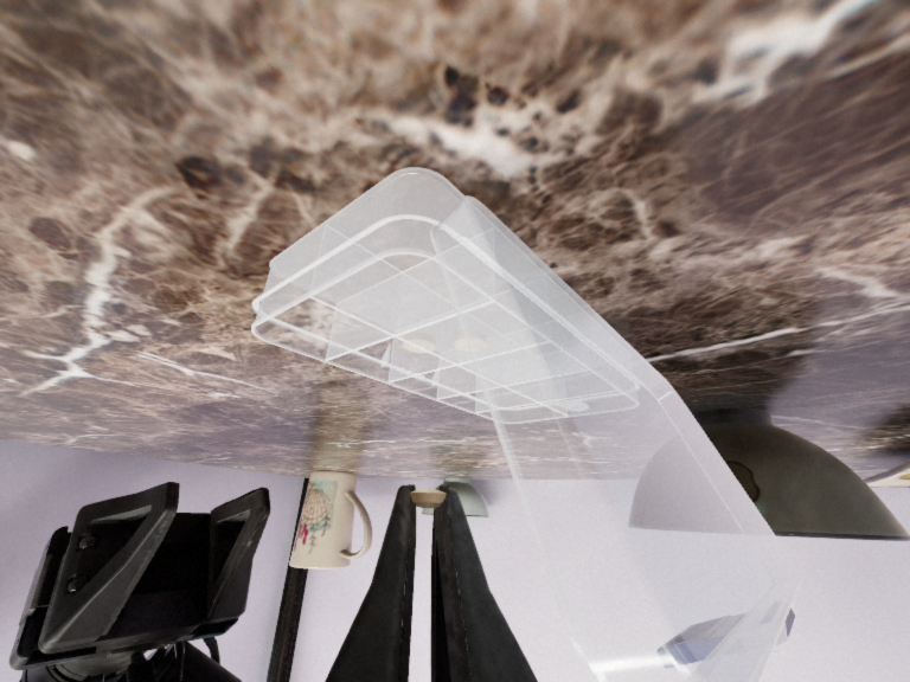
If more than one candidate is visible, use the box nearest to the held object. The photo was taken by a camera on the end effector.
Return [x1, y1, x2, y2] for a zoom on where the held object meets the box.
[320, 330, 570, 580]
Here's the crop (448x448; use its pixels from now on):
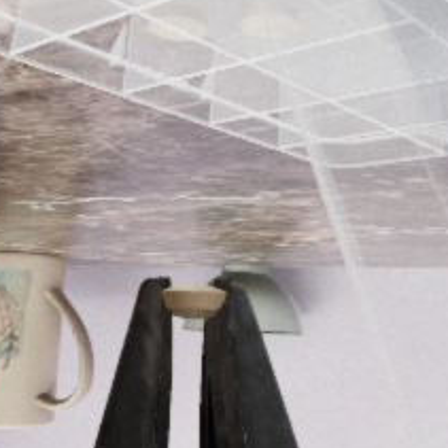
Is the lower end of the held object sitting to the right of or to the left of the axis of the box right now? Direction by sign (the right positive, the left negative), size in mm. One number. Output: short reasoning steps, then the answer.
Leading end at [194, 283], box at [225, 97]
Gap along the axis ≈ 33.5 mm
Pushed straight in, it lands at [205, 100]
Its miss has a component of 19.2 px to the left
Scale that way ≈ 5.18 px/mm
Offset = 19.2 / 5.18 = 3.7 mm
So: -3.7
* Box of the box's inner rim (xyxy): [125, 63, 326, 123]
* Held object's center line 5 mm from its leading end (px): [192, 314]
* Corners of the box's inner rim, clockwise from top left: [125, 94], [245, 63], [326, 100], [209, 123]
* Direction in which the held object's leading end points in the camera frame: [0.02, -0.92, 0.40]
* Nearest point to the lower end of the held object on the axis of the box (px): [215, 283]
